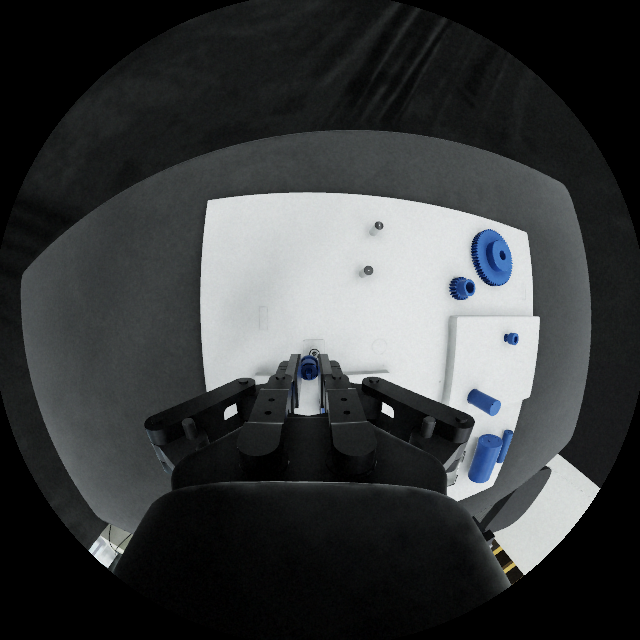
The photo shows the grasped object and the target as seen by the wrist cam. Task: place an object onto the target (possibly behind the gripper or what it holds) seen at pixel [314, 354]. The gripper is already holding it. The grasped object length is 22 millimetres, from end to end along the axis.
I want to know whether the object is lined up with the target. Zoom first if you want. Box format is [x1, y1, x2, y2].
[280, 310, 380, 410]
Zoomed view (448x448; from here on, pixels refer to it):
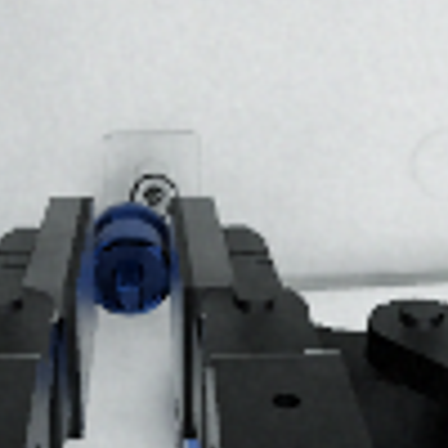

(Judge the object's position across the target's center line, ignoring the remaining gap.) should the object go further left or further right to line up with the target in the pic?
further right

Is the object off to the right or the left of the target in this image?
The left

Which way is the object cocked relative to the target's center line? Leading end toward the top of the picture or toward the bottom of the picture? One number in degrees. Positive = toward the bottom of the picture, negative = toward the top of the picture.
-7

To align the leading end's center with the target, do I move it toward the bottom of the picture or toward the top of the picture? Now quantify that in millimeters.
Up, 5.8 mm

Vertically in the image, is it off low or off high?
Low
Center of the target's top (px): (154, 197)
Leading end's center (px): (130, 242)
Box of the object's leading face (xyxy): [86, 201, 173, 281]
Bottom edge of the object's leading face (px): (130, 282)
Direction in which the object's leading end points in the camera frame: [-0.03, -0.17, 0.98]
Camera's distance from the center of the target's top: 17.3 cm
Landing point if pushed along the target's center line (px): (129, 230)
